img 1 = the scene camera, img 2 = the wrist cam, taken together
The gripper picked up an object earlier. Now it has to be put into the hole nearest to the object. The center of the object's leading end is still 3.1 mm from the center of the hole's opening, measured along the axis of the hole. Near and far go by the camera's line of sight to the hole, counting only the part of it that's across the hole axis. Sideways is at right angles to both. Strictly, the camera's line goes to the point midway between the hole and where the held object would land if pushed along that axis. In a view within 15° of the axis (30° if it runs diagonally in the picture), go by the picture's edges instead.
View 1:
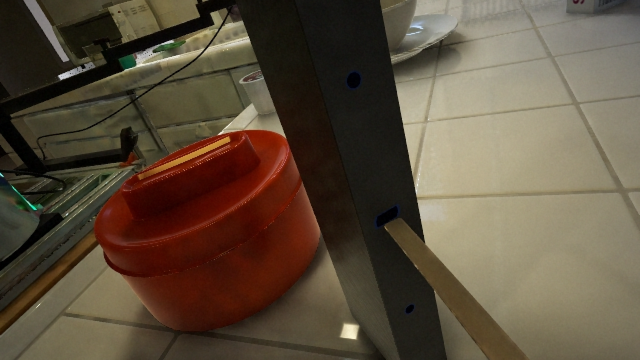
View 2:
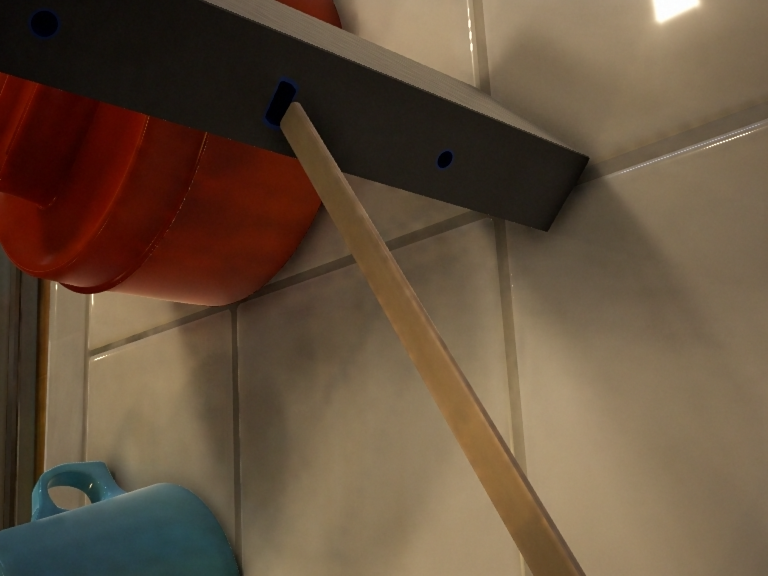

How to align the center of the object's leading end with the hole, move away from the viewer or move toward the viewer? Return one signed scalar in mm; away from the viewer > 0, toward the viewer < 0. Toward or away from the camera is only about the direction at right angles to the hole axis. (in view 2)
0
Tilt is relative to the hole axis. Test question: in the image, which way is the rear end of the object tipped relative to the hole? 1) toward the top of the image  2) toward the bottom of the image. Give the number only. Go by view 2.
2
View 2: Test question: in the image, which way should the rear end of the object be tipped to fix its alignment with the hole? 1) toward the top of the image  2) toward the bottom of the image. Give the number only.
1
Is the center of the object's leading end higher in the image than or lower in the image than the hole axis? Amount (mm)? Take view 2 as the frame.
0 mm
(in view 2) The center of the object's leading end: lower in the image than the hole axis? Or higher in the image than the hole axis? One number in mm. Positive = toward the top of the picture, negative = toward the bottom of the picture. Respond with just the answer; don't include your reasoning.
0
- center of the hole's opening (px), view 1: [387, 216]
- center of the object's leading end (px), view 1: [392, 222]
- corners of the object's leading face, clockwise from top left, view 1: [383, 224], [400, 216], [401, 220], [384, 228]
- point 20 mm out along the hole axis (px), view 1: [436, 252]
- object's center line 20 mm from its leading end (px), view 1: [427, 267]
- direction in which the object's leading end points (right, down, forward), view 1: [-0.23, -0.41, 0.88]
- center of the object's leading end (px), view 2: [288, 113]
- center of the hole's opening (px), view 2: [280, 103]
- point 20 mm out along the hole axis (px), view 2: [340, 153]
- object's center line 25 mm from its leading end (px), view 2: [344, 208]
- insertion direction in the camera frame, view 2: [-0.53, -0.51, 0.67]
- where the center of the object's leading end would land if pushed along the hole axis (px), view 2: [280, 106]
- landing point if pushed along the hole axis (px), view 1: [386, 217]
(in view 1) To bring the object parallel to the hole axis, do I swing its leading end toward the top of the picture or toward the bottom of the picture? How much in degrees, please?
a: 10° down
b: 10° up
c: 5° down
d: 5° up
a
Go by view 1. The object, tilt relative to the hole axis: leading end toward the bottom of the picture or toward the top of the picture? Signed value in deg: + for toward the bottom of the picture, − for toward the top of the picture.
-10
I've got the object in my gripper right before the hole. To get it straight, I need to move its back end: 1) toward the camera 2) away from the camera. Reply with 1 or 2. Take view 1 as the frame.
2
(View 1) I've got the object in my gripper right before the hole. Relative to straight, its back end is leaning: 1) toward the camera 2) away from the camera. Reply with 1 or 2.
1
